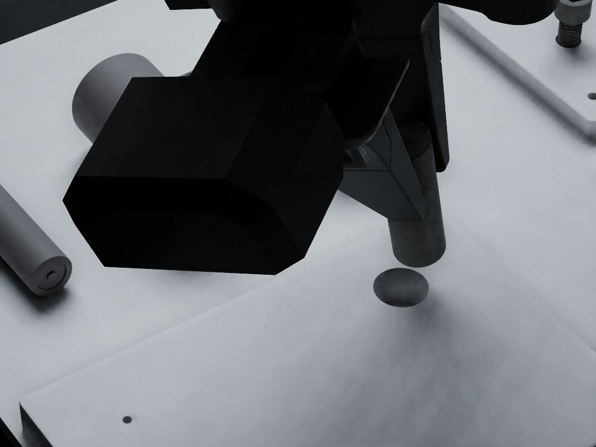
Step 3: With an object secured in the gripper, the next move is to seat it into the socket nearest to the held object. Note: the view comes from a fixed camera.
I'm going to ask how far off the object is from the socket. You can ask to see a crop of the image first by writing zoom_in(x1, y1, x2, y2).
zoom_in(340, 200, 490, 350)
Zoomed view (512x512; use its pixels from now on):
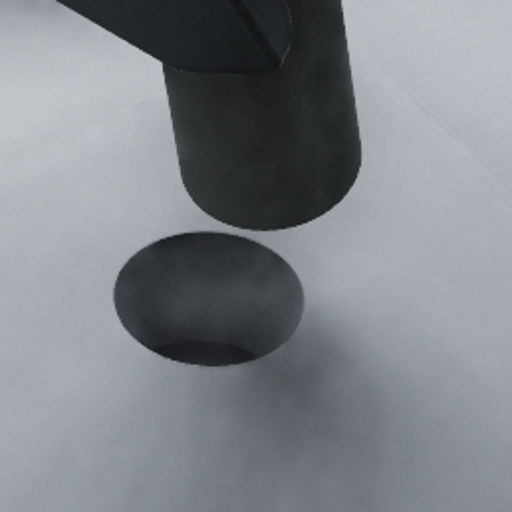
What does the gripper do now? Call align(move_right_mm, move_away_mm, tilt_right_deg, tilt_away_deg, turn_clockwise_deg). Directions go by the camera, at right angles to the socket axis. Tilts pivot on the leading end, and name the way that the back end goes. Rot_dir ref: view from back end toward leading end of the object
align(-4.7, -5.0, 8, 9, 0)
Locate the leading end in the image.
(271, 162)
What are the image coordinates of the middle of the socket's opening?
(209, 297)
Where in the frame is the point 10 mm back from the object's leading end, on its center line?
(260, 90)
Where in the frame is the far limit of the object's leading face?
(273, 90)
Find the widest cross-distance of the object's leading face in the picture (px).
182 px
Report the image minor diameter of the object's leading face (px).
142 px
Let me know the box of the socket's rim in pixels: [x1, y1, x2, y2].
[114, 231, 303, 364]
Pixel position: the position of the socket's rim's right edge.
(304, 303)
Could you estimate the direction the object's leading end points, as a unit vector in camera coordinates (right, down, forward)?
[0.14, 0.63, 0.76]
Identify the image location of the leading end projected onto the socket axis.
(215, 197)
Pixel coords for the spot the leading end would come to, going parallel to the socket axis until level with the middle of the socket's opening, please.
(264, 261)
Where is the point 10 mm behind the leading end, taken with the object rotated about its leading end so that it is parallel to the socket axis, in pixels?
(277, 78)
